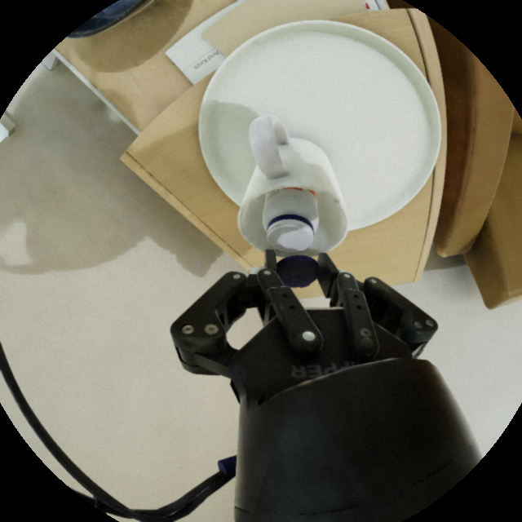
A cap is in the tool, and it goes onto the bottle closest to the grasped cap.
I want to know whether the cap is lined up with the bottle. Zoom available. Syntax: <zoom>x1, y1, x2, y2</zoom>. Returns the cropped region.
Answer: <zoom>230, 190, 340, 300</zoom>
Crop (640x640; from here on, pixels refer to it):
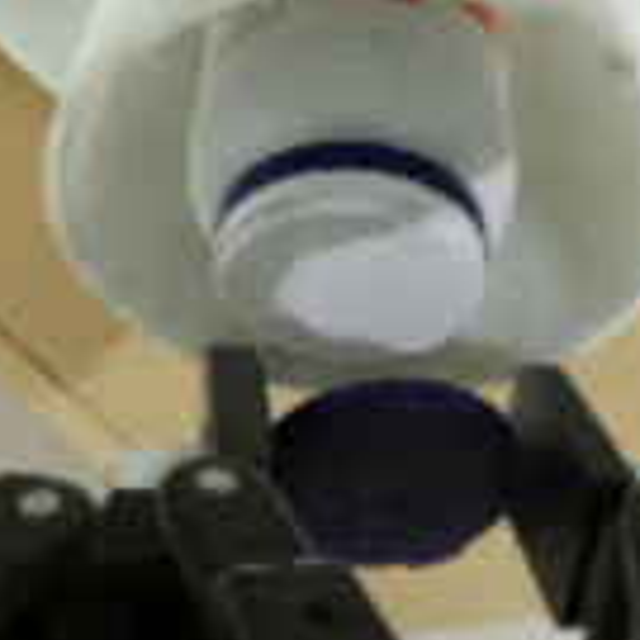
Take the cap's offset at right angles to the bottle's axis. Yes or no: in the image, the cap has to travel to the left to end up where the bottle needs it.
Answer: Yes
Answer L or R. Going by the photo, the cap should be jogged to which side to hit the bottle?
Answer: L
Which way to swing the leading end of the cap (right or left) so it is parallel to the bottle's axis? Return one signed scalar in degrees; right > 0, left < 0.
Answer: 6
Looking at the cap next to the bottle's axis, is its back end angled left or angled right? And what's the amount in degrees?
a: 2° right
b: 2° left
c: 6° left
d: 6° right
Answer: d
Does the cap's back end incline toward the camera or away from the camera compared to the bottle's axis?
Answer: Toward
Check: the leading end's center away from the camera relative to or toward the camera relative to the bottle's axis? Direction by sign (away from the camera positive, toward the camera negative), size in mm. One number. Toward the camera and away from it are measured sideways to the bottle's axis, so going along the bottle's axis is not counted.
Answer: 17.1
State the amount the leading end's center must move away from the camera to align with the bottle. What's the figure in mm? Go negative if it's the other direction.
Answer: -17.1
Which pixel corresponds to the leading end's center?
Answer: (386, 471)
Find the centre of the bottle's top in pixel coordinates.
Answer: (347, 296)
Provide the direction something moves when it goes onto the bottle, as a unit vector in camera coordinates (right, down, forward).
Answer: [0.11, -0.86, 0.51]
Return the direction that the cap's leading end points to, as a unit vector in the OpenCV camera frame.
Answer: [0.02, -0.76, 0.65]
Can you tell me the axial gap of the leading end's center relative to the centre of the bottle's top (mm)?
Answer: 17.6 mm
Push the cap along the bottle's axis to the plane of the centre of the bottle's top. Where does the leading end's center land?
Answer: (388, 366)
